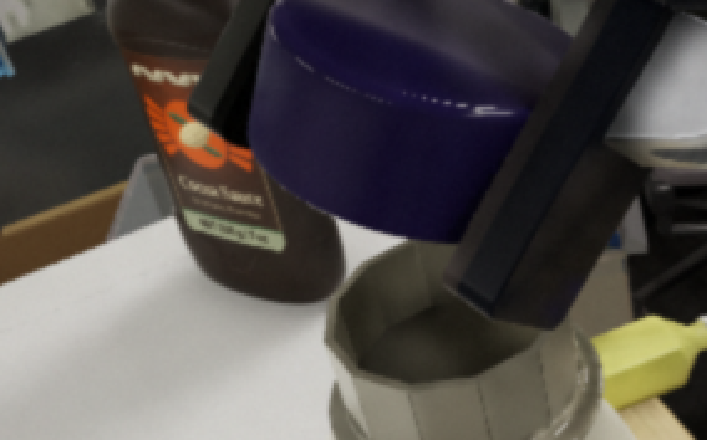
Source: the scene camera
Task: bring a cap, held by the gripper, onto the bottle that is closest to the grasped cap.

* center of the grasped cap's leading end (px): (406, 158)
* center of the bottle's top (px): (443, 303)
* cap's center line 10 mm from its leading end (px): (423, 87)
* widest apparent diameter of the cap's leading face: 322 px
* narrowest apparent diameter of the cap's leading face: 146 px
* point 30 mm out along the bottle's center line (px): (399, 122)
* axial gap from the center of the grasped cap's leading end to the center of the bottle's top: 24.4 mm
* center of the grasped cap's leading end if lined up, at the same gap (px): (408, 159)
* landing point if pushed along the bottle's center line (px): (441, 302)
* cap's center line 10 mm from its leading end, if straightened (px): (389, 90)
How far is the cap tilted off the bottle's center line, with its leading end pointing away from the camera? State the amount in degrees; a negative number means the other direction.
-1
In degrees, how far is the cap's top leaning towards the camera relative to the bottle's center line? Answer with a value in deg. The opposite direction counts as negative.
-1
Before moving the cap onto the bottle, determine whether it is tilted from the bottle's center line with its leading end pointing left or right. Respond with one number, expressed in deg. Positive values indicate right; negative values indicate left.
-24
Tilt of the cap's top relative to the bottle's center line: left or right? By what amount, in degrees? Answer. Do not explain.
24° right
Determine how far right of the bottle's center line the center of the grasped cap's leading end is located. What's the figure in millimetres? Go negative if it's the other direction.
-0.2
